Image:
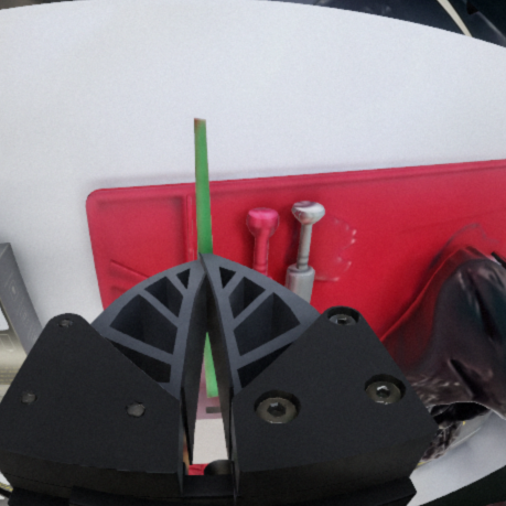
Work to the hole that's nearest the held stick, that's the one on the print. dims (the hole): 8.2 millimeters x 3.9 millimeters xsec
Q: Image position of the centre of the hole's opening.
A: [214, 409]
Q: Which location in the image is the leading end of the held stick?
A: [213, 396]
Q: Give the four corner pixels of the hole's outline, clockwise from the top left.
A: [205, 407], [223, 405], [224, 412], [205, 413]
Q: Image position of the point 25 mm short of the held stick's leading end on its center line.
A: [211, 362]
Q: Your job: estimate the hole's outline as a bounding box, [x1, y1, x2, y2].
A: [205, 405, 224, 413]
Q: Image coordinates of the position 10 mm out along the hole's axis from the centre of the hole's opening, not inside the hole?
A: [213, 397]
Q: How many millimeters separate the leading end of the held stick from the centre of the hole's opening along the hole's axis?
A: 2.6 mm
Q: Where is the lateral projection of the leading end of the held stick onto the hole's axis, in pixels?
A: [214, 406]
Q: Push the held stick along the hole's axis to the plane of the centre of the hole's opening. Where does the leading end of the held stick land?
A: [214, 399]
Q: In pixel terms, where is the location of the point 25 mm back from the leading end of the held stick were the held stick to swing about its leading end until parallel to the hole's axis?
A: [211, 361]
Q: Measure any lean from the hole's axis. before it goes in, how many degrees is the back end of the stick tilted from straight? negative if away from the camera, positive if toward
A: +2°
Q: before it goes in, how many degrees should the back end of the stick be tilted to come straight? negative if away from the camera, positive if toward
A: -2°
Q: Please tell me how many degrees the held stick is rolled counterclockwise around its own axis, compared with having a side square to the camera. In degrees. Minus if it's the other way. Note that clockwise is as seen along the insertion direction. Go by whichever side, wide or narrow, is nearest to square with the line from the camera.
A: -1
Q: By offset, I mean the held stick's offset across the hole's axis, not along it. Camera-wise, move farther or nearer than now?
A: Nearer
